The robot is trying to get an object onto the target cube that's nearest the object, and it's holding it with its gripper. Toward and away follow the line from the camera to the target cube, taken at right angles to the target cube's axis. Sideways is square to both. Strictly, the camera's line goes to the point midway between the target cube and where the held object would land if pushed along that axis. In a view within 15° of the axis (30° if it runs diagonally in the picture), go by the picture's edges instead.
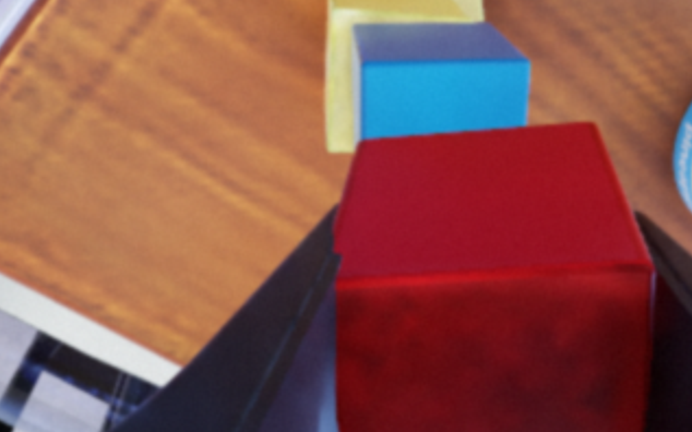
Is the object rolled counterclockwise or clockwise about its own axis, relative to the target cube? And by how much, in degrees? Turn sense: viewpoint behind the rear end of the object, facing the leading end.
Counterclockwise, 6.4°

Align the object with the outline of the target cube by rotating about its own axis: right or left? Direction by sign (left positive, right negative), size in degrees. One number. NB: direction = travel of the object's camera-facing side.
-6.4

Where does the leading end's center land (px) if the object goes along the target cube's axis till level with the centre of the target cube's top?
(439, 135)

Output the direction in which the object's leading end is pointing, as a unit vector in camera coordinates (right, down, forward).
[0.00, -0.42, 0.91]

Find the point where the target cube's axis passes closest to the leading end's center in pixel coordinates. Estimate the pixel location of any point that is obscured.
(490, 237)

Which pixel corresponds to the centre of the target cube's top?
(445, 142)

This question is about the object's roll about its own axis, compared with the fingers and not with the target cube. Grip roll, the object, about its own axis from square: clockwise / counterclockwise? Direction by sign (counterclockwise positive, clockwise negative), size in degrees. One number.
+6.5

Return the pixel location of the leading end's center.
(483, 229)

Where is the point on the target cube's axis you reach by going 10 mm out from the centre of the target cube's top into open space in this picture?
(456, 165)

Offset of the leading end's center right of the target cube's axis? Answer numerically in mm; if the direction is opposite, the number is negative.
-0.5

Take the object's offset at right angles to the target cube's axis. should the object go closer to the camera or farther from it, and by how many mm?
farther from the camera, 1.6 mm

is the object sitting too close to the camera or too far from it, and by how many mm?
too close to the camera, 1.6 mm

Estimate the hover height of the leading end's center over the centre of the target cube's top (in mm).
33.6 mm

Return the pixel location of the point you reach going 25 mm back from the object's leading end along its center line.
(491, 370)

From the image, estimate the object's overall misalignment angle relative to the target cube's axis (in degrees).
11.8°
